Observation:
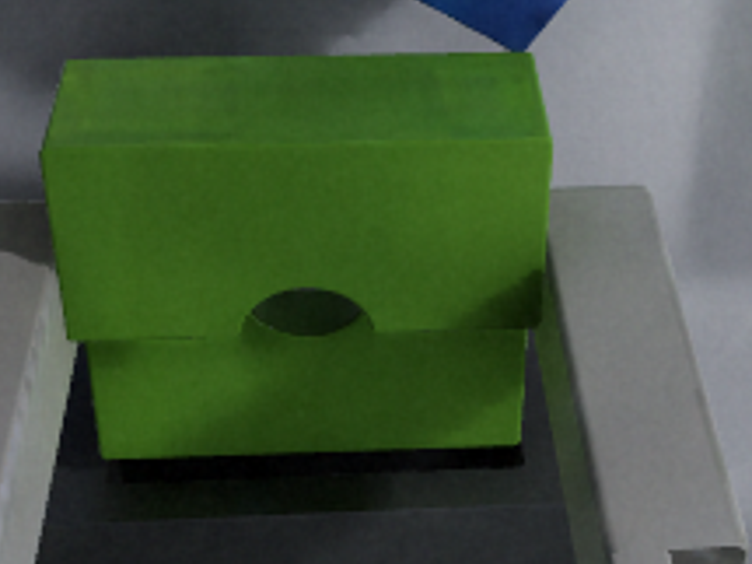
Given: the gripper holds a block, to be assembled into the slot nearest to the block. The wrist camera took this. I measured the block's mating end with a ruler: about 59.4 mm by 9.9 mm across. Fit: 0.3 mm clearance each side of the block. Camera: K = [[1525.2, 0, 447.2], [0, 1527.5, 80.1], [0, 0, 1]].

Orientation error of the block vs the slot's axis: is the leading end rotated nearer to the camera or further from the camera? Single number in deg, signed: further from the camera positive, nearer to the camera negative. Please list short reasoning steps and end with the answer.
If it were straight, the block would be seen about 42° from end-on
It's seen about 45° from end-on
Its back end leans 45 - 42 = 3° further from the camera, so its leading end points nearer to the camera
Answer: -3
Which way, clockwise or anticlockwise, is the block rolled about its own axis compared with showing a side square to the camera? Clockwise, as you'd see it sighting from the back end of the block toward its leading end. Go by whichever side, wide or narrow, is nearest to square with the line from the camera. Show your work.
Across its leading end, its midline runs from (104, 434) to (517, 421)
Square to the camera, that would run from (104, 439) to (516, 416)
So it's rolled about 2° clockwise
Answer: clockwise
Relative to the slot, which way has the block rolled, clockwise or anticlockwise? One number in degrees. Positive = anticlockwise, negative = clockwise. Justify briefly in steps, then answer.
Across its leading end, its midline runs from (104, 434) to (517, 421)
Matched to the slot, that would run from (104, 434) to (517, 421)
So it's rolled about 0°
Answer: 0
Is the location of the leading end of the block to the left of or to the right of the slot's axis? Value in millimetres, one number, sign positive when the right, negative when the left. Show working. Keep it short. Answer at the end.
Leading end at (312, 427), slot at (317, 447)
Gap along the axis ≈ 4.2 mm
Pushed straight in, it lands at (314, 447)
Its miss has a component of 3.0 px to the left
Scale that way ≈ 6.88 px/mm
Offset = 3.0 / 6.88 = 0.4 mm
Answer: -0.4
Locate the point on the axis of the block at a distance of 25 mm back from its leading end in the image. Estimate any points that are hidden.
(308, 294)
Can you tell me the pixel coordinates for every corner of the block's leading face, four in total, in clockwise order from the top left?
(108, 410), (513, 396), (520, 446), (100, 460)
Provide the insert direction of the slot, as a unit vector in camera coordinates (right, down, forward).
[-0.01, 0.82, 0.58]
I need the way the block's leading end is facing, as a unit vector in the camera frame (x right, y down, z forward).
[-0.02, 0.85, 0.53]
